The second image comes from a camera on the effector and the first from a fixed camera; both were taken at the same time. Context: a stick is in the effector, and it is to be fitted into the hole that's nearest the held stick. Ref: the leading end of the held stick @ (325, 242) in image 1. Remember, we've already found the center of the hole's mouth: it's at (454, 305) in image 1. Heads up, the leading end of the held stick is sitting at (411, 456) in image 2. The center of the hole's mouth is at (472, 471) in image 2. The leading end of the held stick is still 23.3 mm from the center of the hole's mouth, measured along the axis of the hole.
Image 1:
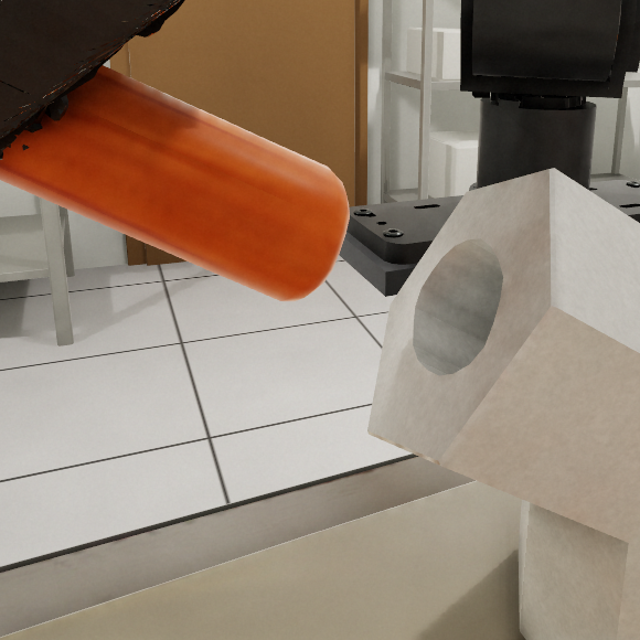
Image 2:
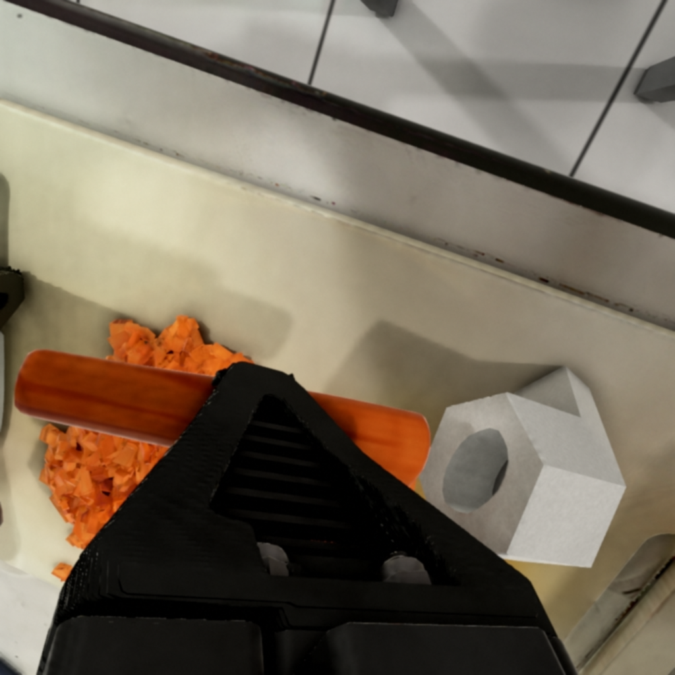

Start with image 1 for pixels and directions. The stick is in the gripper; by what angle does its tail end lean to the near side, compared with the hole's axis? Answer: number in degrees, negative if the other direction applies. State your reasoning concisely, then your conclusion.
If it were straight, the stick would be seen about 76° from end-on
It's seen about 72° from end-on
Its tail end leans 76 - 72 = 4° to the near side, so its leading end points to the far side
Final answer: 4

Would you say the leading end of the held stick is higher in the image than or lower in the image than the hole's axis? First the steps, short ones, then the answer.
Leading end at (325, 242), hole at (454, 305)
Gap along the axis ≈ 23.3 mm
Pushed straight in, it lands at (453, 308)
Its miss has a component of 3.9 px toward the bottom of the picture
Scale that way ≈ 6.36 px/mm
Offset = 3.9 / 6.36 = 0.6 mm
Final answer: Lower

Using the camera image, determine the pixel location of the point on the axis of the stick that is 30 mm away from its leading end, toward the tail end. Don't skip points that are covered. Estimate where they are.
(118, 150)

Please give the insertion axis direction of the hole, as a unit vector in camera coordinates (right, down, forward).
[0.80, 0.46, 0.38]

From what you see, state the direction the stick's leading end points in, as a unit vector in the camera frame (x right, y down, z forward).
[0.80, 0.41, 0.44]

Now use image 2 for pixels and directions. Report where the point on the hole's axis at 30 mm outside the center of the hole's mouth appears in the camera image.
(394, 452)

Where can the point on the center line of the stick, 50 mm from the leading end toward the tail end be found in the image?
(246, 423)

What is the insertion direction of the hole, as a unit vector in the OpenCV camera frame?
[0.85, 0.29, 0.44]

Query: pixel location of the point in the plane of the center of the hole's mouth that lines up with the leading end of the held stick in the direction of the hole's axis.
(471, 471)

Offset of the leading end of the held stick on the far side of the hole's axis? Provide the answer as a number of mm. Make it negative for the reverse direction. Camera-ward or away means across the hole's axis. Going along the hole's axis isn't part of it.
0.7

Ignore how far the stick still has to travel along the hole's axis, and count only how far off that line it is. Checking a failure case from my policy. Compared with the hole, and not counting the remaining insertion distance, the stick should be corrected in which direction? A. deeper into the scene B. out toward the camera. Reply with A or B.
B
